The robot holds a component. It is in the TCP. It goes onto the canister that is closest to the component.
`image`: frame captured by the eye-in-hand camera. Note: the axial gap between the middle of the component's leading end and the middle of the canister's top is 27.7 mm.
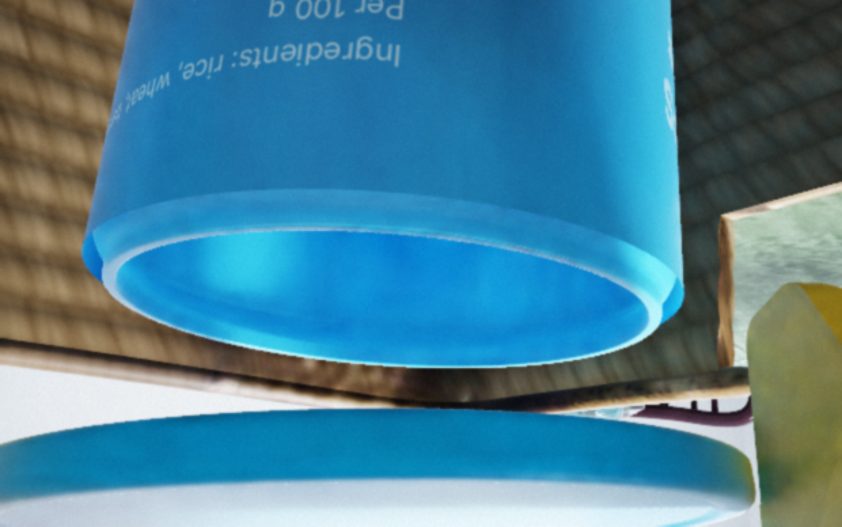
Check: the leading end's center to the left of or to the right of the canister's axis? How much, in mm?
Left, 0.6 mm
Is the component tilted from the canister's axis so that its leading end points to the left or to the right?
Left
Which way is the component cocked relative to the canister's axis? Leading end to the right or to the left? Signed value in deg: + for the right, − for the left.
-4
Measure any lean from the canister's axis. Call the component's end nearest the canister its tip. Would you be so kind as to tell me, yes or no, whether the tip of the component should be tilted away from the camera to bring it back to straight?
No
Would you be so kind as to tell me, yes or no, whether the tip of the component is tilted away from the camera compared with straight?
Yes
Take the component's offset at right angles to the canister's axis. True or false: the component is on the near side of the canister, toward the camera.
True
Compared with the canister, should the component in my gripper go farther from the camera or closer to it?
It should go farther from the camera.
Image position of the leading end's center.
[368, 488]
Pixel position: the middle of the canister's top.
[385, 319]
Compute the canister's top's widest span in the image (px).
562 px
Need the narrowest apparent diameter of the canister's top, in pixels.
137 px
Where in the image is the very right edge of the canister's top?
[647, 338]
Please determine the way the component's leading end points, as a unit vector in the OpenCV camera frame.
[-0.02, -0.91, 0.41]
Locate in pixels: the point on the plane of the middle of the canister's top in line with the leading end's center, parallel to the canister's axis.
[383, 297]
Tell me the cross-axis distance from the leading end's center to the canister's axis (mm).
14.1 mm
